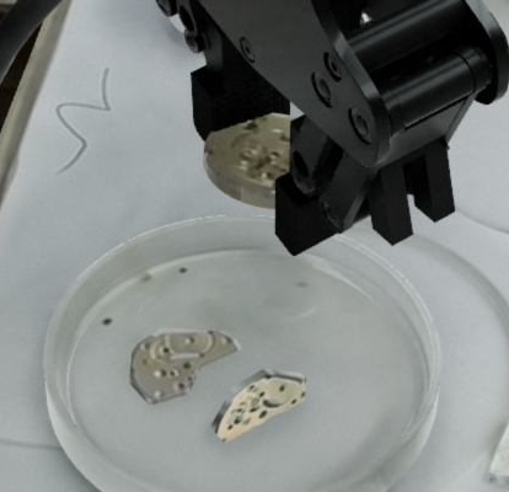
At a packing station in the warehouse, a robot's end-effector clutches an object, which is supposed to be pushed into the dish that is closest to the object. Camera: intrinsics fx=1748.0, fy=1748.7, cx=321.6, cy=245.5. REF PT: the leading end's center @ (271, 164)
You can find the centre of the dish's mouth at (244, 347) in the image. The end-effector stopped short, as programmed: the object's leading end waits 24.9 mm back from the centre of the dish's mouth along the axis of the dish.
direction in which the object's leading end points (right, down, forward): [-0.13, 0.75, 0.65]
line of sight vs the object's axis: 52°
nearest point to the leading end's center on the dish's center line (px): (246, 253)
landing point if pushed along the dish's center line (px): (268, 257)
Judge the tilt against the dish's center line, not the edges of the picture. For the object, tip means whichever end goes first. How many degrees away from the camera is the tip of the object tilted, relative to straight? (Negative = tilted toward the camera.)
-3°
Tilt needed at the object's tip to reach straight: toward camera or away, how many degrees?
Away, 3°
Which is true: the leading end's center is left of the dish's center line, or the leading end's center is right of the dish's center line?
right
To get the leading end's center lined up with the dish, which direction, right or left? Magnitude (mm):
4 mm left
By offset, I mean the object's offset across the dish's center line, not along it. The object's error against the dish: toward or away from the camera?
Away
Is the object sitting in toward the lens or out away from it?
out
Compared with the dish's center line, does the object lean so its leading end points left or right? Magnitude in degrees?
5° left
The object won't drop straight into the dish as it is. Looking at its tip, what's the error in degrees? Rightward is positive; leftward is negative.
-5°
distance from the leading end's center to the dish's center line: 25 mm
